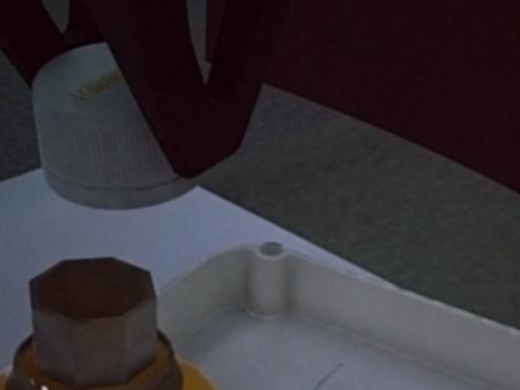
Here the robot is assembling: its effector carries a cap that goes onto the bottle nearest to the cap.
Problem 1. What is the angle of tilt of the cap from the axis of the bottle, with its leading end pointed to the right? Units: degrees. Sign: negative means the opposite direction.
5

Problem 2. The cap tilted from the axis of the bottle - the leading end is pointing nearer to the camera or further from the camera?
Further

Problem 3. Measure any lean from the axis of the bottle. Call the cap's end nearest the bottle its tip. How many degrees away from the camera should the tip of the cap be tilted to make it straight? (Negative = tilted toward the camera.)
-4°

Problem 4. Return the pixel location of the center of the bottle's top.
(92, 288)

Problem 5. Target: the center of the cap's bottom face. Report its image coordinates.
(129, 165)

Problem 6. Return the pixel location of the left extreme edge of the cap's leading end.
(43, 172)

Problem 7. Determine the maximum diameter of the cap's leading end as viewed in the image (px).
169

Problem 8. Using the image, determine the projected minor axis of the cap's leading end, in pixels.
85

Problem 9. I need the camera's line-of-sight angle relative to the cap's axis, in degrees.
59

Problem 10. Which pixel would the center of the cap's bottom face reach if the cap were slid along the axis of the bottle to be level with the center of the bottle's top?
(130, 288)
